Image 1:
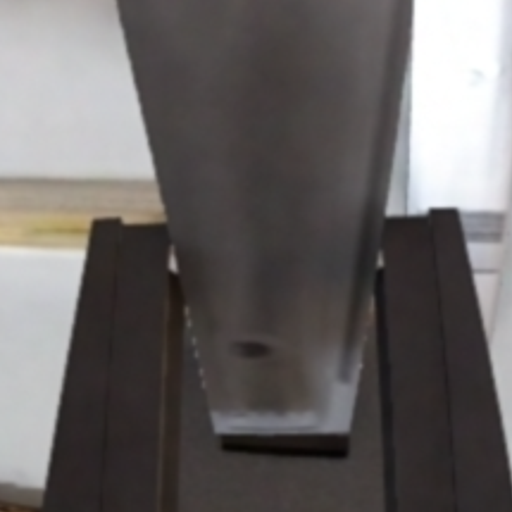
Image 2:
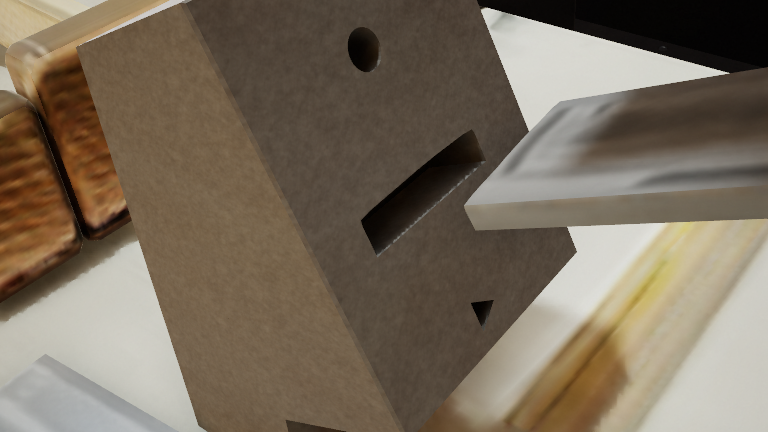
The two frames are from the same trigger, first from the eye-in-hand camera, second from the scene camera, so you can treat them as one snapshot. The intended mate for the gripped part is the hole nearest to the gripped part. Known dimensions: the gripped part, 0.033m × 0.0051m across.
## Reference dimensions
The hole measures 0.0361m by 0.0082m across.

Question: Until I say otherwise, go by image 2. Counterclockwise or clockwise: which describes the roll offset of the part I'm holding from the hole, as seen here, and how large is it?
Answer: Counterclockwise, 5°.
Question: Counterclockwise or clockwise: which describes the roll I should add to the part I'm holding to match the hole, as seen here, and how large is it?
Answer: Clockwise, 5°.
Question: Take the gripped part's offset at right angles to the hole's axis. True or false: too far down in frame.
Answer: False
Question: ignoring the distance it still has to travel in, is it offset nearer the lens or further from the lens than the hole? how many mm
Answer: nearer the lens, 1.7 mm
